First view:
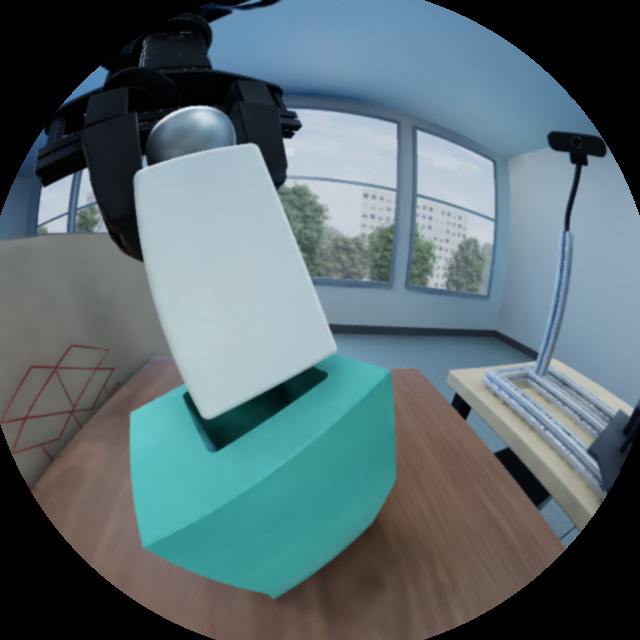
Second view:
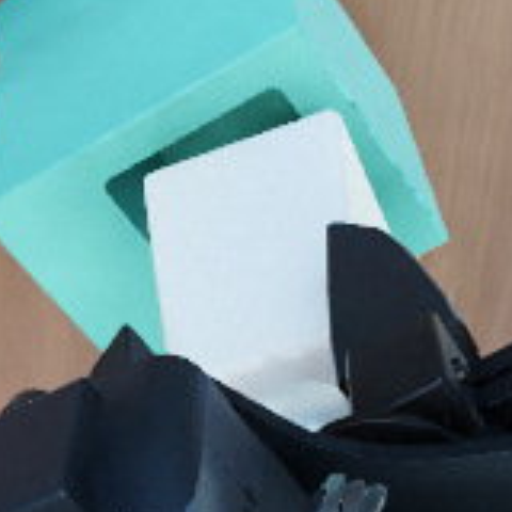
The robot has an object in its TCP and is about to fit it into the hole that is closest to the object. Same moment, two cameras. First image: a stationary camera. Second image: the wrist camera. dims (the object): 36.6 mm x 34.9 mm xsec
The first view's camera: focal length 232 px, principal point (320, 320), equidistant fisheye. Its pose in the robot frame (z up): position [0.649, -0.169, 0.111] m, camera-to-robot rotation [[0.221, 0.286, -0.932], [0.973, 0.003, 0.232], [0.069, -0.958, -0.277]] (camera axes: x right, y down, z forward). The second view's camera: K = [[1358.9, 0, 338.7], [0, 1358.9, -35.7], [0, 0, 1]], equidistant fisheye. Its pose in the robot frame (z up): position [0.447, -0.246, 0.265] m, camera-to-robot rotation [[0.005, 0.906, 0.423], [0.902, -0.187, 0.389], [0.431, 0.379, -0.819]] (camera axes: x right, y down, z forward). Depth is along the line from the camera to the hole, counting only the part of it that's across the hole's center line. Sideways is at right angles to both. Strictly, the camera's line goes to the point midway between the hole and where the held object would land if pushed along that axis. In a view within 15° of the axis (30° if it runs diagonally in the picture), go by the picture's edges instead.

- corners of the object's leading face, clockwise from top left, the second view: (139, 173), (336, 103), (399, 253), (215, 315)
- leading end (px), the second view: (273, 215)
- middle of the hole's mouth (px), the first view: (245, 387)
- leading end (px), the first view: (255, 363)
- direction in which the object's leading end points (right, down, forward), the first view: [0.26, 0.91, 0.33]

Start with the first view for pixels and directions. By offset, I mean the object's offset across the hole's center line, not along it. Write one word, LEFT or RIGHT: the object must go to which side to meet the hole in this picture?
LEFT
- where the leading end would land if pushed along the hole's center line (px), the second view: (269, 195)
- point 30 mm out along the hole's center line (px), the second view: (254, 305)

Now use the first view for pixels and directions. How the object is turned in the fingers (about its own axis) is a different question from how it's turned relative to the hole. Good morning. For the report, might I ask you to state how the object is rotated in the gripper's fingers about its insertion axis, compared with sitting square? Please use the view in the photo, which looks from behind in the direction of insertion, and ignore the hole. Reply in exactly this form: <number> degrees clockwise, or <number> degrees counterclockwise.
9 degrees clockwise

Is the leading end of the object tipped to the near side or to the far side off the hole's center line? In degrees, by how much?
near side, 1°
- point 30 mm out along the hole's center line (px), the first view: (207, 291)
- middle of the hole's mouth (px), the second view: (239, 203)

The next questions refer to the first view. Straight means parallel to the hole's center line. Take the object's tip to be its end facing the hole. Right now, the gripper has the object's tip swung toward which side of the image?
Right

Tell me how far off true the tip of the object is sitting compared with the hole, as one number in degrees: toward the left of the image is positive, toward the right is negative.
-2°
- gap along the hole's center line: 6.2 mm

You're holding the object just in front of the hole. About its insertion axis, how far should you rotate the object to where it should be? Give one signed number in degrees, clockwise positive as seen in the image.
-10°

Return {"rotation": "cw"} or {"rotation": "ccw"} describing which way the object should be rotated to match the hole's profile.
{"rotation": "ccw"}
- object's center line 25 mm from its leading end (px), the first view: (223, 281)
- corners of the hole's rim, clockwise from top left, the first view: (181, 394), (267, 347), (331, 374), (210, 455)
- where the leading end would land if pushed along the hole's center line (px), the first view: (262, 381)
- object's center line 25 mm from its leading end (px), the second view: (282, 301)

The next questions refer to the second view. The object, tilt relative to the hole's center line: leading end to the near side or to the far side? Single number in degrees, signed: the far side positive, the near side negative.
1
